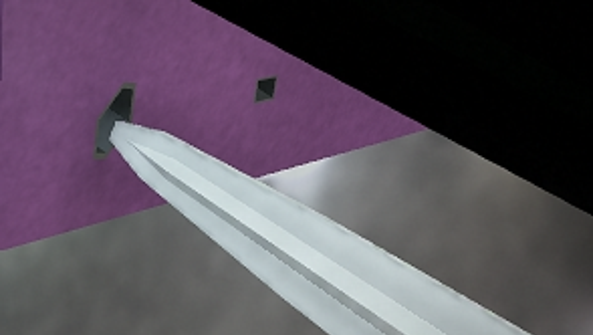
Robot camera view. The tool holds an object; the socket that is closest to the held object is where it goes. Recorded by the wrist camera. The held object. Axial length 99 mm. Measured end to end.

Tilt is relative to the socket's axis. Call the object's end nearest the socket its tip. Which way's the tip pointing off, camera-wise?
Toward the camera.
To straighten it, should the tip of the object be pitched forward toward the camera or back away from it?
The tip should be pitched back away from the camera.
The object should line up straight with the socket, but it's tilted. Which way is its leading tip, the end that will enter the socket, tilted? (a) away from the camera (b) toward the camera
b
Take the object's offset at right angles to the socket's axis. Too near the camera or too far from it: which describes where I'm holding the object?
Too near the camera.
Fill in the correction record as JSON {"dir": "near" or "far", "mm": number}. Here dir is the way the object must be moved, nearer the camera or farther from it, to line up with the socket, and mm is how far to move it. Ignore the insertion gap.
{"dir": "far", "mm": 5.0}
